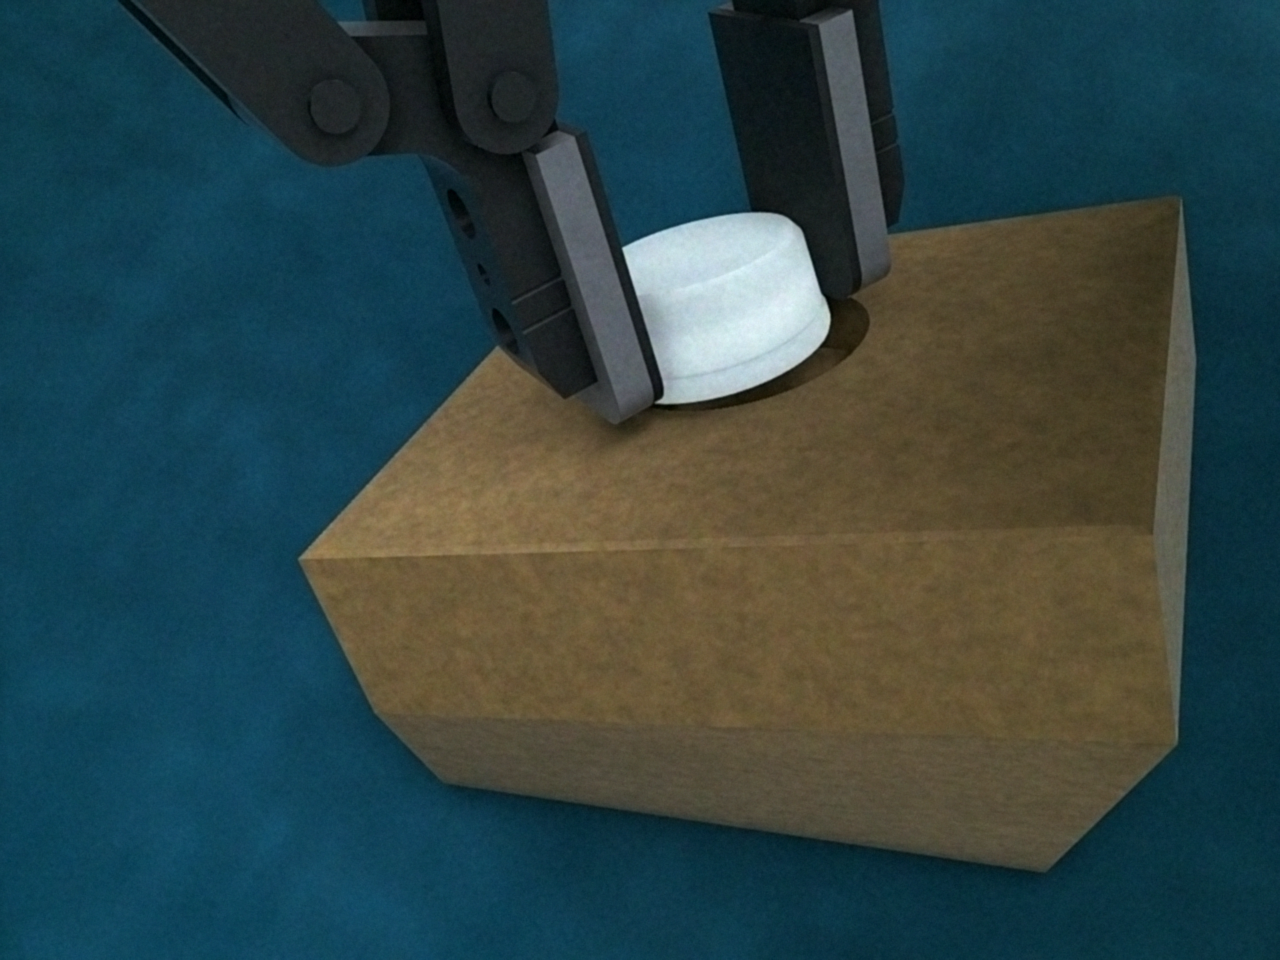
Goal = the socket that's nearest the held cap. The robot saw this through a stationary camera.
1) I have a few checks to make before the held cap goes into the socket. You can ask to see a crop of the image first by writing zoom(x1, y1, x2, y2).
zoom(510, 60, 990, 540)
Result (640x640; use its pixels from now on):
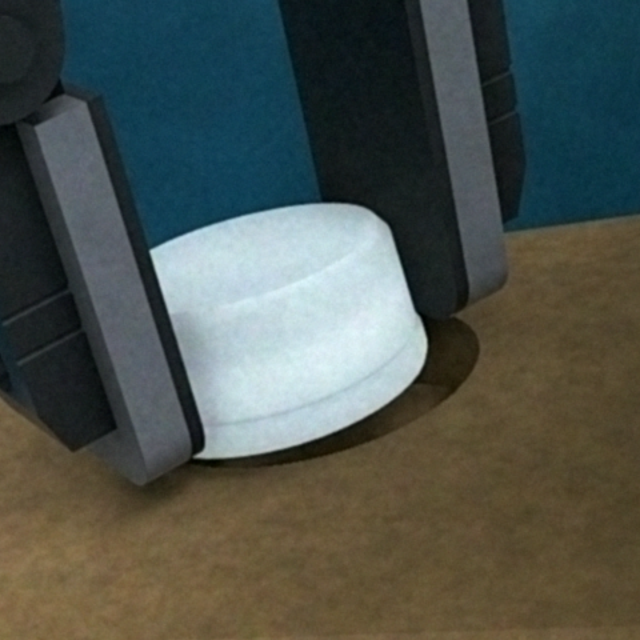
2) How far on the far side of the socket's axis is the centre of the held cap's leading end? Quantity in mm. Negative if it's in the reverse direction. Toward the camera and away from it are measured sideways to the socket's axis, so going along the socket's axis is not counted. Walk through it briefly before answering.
Leading end at [283, 388], socket at [311, 382]
Gap along the axis ≈ 1.5 mm
Pushed straight in, it lands at [286, 401]
Its miss has a component of 12.0 px toward the camera
Scale that way ≈ 3.87 px/mm
Offset = 12.0 / 3.87 = 3.1 mm
Final answer: -3.1
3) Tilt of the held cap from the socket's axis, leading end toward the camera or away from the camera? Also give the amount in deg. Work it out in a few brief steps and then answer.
If it were straight, the held cap would be seen about 66° from end-on
It's seen about 66° from end-on
Its rear end leans 66 - 66 = 0°
Final answer: 0°
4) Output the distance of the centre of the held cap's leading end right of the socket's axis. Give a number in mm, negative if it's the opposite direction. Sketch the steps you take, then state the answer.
Leading end at [283, 388], socket at [311, 382]
Gap along the axis ≈ 1.5 mm
Pushed straight in, it lands at [286, 401]
Its miss has a component of 28.9 px left
Scale that way ≈ 9.57 px/mm
Offset = 28.9 / 9.57 = 3.0 mm
Final answer: -3.0
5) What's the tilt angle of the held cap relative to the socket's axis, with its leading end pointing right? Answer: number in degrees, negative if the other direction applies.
1
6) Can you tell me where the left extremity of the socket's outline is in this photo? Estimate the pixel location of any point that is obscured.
[148, 429]
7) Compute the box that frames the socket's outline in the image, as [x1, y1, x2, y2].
[150, 306, 480, 468]
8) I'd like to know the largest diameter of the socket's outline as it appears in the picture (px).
340 px
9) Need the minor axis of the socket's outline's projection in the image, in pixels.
137 px
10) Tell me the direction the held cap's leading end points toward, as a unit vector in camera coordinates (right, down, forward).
[0.30, 0.83, 0.47]
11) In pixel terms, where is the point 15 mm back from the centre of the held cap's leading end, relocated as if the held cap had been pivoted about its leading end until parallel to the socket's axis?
[245, 255]
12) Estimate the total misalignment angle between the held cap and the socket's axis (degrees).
1°
